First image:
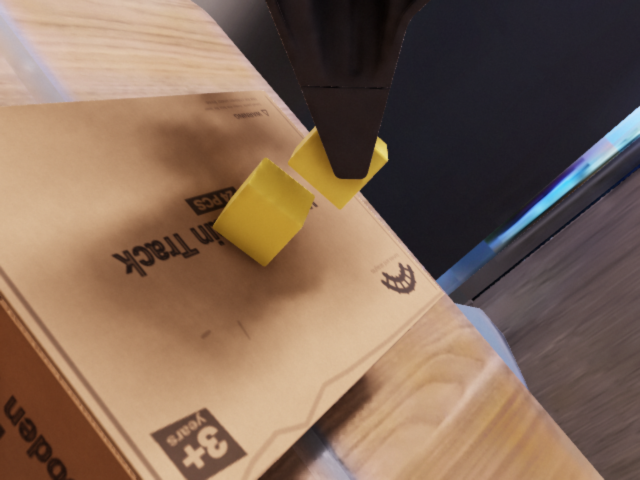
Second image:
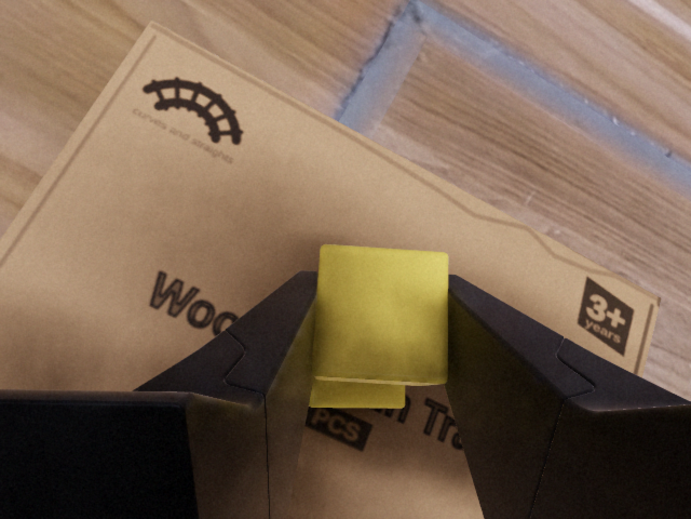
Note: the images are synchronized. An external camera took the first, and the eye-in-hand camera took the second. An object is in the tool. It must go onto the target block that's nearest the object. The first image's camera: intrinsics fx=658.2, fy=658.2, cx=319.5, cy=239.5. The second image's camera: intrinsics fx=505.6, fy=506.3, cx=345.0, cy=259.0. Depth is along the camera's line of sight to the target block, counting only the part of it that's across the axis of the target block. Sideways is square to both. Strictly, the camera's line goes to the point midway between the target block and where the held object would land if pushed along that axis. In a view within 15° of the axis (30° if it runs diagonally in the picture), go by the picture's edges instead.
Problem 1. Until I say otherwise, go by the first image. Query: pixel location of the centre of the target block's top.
[283, 189]
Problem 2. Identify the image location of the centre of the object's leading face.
[316, 179]
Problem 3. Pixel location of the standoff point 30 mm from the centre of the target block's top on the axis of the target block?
[332, 133]
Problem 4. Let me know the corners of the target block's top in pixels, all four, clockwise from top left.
[265, 155], [316, 195], [303, 226], [247, 183]
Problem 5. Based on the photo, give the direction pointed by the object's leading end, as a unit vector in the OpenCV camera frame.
[-0.66, 0.69, 0.30]
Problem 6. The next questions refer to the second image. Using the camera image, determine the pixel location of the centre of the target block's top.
[359, 356]
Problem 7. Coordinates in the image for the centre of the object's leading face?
[371, 328]
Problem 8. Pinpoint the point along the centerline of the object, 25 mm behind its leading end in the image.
[382, 311]
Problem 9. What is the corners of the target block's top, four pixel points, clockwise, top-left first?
[312, 304], [406, 309], [406, 409], [308, 408]
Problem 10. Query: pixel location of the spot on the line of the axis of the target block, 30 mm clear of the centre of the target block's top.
[400, 353]
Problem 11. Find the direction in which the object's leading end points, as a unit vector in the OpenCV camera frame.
[-0.04, 0.26, 0.97]
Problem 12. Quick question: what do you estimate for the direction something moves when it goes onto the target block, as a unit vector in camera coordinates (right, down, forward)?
[-0.25, 0.20, 0.95]
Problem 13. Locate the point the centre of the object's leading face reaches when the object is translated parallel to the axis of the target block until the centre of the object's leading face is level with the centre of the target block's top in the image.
[357, 331]
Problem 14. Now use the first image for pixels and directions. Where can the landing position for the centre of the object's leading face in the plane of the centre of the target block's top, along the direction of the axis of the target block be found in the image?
[297, 199]
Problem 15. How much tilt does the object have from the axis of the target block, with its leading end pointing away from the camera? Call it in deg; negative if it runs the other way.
-12
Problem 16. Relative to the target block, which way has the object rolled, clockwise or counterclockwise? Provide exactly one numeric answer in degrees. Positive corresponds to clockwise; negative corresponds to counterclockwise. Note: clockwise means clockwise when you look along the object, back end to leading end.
2
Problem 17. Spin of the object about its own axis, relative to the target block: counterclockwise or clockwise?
Clockwise
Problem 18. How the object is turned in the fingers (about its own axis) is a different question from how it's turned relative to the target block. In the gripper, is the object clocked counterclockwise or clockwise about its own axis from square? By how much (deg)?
Clockwise, 2°
